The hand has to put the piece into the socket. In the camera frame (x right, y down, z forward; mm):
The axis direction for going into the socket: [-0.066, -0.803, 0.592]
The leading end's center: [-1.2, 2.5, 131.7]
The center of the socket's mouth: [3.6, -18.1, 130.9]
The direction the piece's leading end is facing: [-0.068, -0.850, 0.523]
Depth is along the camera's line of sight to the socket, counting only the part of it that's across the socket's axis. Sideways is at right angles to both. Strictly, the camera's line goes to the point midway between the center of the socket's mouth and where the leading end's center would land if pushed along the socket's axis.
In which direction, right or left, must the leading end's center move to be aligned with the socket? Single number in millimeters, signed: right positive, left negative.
+7
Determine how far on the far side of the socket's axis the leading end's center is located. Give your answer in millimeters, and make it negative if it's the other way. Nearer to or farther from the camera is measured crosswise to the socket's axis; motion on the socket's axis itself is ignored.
+12
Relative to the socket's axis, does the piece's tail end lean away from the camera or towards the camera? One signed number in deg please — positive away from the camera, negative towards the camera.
+5
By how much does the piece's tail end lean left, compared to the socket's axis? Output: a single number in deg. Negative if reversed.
0
